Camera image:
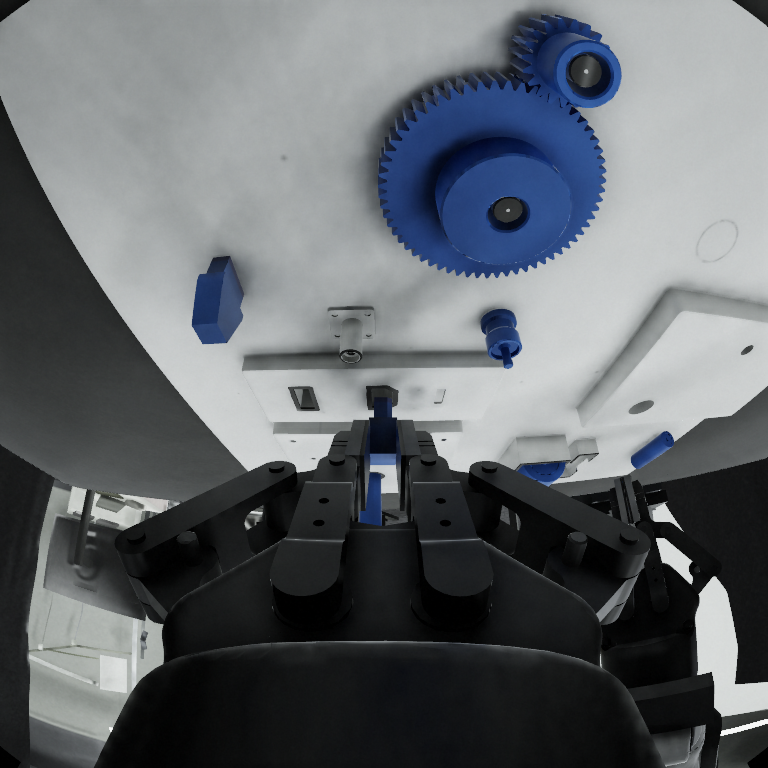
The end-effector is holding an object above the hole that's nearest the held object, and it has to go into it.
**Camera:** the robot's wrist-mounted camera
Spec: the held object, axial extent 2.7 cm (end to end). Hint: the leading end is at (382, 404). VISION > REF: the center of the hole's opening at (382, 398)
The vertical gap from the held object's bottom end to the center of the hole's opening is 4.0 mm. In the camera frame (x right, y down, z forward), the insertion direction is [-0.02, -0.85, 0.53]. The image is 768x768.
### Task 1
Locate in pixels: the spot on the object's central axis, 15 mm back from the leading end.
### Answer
(382, 434)

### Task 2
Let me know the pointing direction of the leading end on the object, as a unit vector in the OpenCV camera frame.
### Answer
[0.00, -0.90, 0.43]

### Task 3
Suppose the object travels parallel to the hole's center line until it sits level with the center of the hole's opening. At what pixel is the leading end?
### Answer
(382, 396)

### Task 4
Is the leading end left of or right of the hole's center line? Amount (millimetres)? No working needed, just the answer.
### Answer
0.3 mm right

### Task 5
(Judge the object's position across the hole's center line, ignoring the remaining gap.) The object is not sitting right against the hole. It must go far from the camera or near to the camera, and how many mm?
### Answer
Far from the camera, by 1.6 mm.

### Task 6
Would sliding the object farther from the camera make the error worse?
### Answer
No

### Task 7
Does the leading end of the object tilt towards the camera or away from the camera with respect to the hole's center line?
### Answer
Towards

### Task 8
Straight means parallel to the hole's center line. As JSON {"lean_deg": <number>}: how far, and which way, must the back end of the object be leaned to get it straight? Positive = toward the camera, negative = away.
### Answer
{"lean_deg": 7}
